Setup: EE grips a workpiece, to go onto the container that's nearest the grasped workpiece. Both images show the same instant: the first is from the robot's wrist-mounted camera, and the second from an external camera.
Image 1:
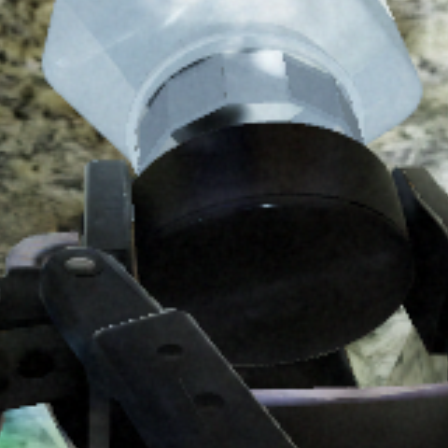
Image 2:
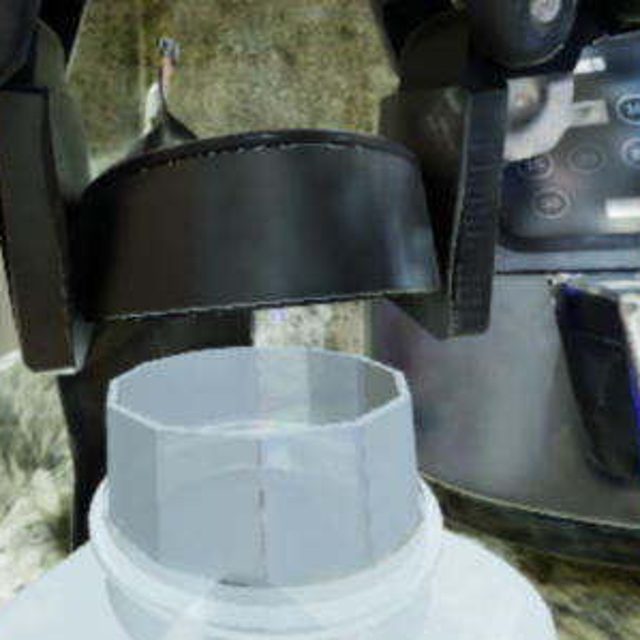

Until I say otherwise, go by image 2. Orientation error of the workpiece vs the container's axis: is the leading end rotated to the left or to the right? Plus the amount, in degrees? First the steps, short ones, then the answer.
Leading end at (256, 308)
10 mm back along its center line: (249, 248)
If it were straight, that would be at (253, 247)
The difference has a component of 3.1 px to the left
At about 5.96 px/mm, that's 3.1 / 5.96 = 0.5 mm
Its tail end leans asin(0.5 / 10) = 3° that way, so its leading end points to the right
So: Right, 3 deg

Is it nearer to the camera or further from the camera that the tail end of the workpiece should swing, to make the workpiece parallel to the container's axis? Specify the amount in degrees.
Nearer, 8 deg

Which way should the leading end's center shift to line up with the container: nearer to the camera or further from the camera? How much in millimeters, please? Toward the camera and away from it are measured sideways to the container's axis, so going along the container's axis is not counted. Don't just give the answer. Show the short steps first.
Image 2: leading end at (256, 308), container at (252, 376)
Image 1: leading end at (260, 217), container at (254, 190)
Let g be the gap along the axis, d the offset away from image 2's camera, and s the offset to the right in image 2
s ≈ 1.1 mm
In image 2 it looks 10.5 mm out along the axis: 0.96 g + 0.26 d = 10.5
In image 1 it looks 5.3 mm out along the axis: 0.68 g + 0.67 d - 0.29 s = 5.3
Solving: g = 12.0 mm, d = -3.7 mm
So: Further, 3.7 mm
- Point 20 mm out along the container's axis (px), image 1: (263, 260)
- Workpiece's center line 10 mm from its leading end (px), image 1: (265, 259)
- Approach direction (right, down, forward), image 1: [0.04, -0.60, 0.80]
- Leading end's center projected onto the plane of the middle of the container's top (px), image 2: (259, 382)
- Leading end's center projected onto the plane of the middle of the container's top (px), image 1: (255, 177)
